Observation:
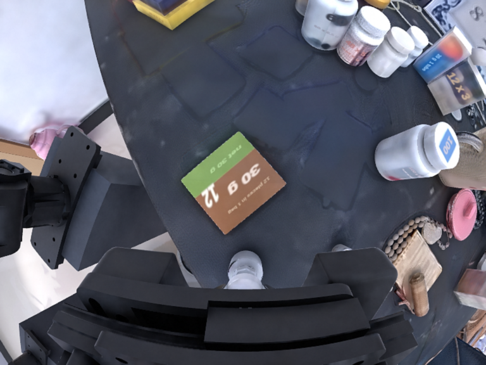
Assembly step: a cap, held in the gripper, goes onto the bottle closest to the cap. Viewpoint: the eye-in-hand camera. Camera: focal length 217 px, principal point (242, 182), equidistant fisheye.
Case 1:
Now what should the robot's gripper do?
Shift the cap 1.7 mm away from the viewer. Then push it straight on.
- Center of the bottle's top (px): (244, 279)
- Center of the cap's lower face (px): (244, 288)
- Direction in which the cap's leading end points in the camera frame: [0.01, 0.03, 1.00]
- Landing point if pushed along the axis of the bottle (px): (245, 278)
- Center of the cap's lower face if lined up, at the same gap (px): (244, 290)
